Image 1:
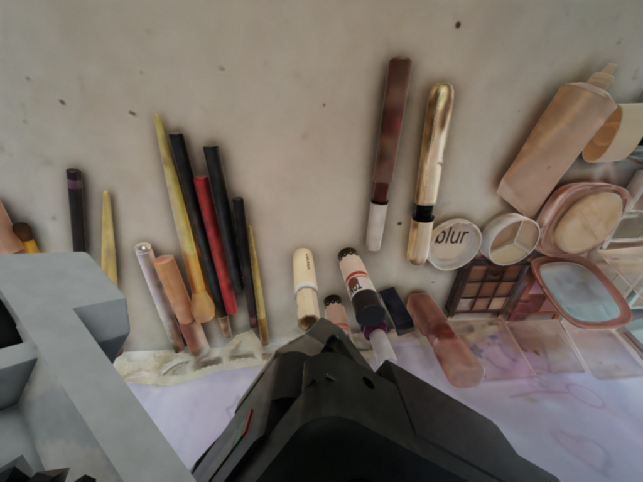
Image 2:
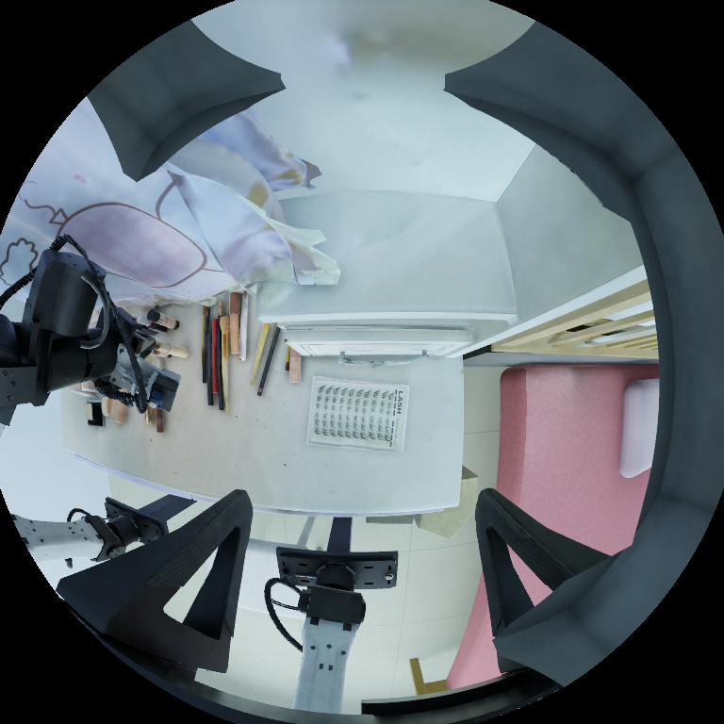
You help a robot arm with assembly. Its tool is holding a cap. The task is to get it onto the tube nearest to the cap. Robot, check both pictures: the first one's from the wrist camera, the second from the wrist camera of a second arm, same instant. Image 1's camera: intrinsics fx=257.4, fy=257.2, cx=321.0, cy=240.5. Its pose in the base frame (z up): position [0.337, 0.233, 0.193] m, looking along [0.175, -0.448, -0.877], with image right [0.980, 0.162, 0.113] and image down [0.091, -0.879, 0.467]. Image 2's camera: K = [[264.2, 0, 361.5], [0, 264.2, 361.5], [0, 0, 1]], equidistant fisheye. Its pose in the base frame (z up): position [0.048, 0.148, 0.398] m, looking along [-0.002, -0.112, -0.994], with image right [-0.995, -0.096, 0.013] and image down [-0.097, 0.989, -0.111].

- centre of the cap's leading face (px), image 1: (319, 331)
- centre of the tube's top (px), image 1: (309, 323)
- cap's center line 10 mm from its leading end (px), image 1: (324, 343)
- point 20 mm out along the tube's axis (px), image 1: (311, 350)
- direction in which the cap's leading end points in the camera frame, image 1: [-0.32, -0.42, 0.85]
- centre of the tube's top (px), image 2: (157, 345)
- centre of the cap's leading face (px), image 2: (153, 344)
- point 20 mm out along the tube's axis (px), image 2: (149, 343)
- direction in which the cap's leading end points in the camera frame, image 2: [0.19, 0.07, 0.98]
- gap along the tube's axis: 4.6 mm
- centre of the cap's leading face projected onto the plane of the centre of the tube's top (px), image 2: (155, 344)
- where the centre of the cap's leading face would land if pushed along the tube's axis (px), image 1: (318, 325)
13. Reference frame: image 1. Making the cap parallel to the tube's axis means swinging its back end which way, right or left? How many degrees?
12.2° left
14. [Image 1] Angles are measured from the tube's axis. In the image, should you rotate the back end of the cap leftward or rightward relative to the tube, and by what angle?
Leftward, 12.2°
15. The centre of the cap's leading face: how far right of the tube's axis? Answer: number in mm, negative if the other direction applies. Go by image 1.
+5.6
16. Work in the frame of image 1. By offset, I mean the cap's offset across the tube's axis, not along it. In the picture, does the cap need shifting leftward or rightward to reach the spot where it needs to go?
It needs shifting leftward.
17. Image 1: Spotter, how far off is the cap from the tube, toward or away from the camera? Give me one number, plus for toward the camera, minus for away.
-2.9 mm
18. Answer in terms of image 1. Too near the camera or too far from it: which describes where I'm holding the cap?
Too far from it.
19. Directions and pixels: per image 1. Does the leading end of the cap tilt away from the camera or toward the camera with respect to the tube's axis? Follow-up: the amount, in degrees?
0.8° away
